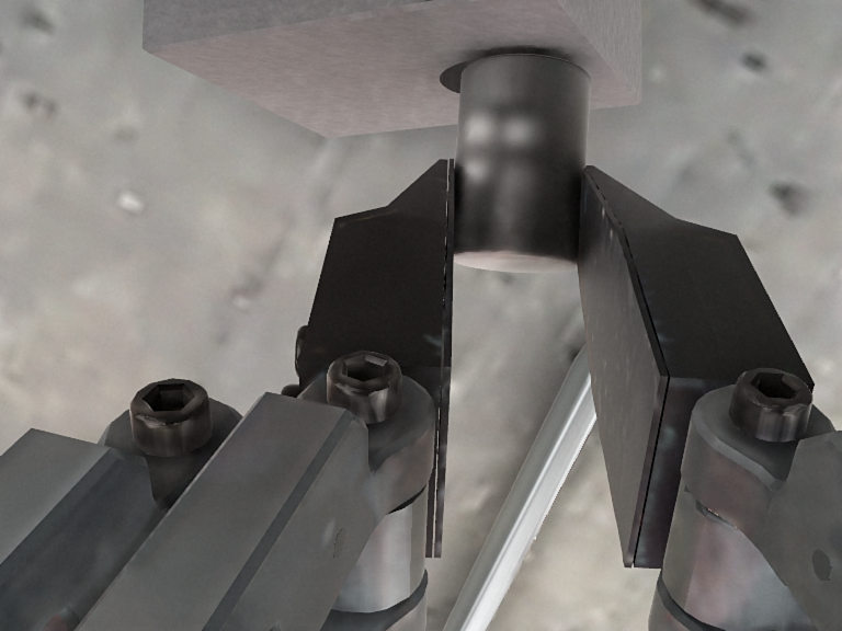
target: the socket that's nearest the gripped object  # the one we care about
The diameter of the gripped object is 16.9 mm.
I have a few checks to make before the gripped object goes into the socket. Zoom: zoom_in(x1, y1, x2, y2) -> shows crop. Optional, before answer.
zoom_in(350, 0, 760, 410)
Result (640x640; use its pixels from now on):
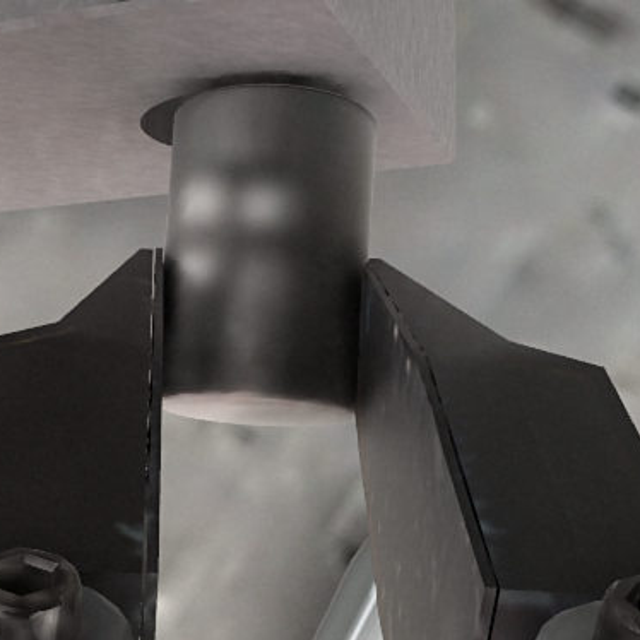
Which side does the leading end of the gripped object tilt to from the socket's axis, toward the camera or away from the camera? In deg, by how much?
1 deg away
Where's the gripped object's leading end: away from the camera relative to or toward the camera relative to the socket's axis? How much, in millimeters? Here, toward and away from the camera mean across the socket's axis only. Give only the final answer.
5.6 mm toward
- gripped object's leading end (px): (275, 116)
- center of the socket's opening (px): (246, 123)
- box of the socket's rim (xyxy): [140, 87, 352, 154]
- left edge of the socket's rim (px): (140, 125)
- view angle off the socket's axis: 72 deg
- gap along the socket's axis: 1.2 mm
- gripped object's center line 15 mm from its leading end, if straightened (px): (274, 292)
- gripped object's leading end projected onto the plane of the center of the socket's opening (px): (275, 102)
